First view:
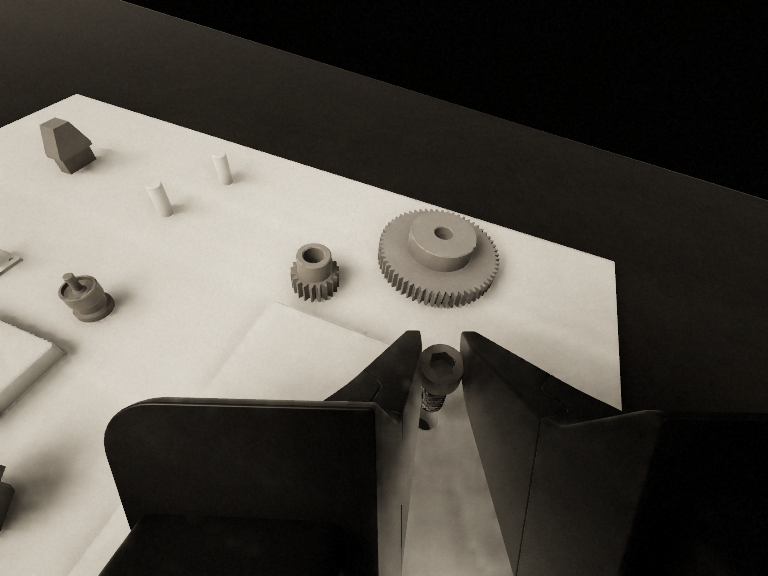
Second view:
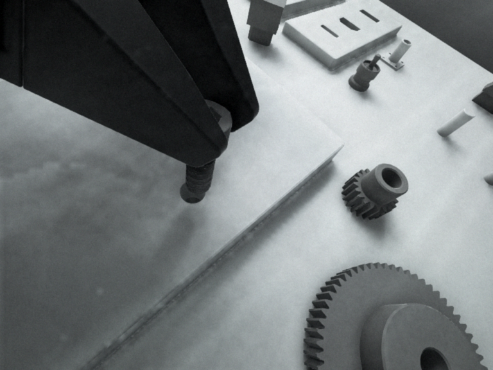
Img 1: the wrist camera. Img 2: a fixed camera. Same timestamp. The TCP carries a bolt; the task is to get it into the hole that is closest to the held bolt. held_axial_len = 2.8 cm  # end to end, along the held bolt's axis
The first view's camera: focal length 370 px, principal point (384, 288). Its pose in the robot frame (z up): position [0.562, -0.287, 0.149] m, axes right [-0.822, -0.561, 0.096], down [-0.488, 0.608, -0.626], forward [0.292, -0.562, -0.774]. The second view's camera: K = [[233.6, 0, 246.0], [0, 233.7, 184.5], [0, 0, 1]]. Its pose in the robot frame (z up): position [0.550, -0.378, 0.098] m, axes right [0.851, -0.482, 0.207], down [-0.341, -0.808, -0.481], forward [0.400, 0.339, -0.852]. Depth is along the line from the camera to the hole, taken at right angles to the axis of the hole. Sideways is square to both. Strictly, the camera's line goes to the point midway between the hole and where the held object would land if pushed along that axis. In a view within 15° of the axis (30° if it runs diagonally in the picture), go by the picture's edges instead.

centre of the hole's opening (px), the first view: (425, 416)
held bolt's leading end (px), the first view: (431, 400)
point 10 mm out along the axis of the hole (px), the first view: (430, 406)
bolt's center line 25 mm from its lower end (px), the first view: (440, 368)
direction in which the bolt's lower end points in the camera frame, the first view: [-0.01, 0.61, 0.79]
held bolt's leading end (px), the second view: (198, 184)
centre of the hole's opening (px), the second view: (192, 191)
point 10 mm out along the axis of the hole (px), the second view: (193, 177)
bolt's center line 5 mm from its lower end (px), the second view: (199, 175)
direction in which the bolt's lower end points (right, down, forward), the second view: [-0.22, 0.56, 0.80]
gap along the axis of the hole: 9 mm
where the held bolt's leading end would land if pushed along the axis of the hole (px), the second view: (197, 195)
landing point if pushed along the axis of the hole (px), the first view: (426, 410)

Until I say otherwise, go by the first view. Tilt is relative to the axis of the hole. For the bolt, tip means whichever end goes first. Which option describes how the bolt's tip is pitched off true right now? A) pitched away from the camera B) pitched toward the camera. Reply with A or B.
A

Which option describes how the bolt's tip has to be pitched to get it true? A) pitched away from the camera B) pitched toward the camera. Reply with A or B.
B

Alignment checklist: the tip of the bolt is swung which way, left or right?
right

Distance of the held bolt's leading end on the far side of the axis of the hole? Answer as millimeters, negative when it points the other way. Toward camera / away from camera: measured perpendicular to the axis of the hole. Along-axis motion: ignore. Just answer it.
+2

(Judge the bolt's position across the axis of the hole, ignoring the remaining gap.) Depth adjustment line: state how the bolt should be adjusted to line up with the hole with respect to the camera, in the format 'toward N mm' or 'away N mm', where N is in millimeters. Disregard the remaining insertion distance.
toward 2 mm

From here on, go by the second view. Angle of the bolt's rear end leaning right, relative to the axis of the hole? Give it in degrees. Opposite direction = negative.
+1
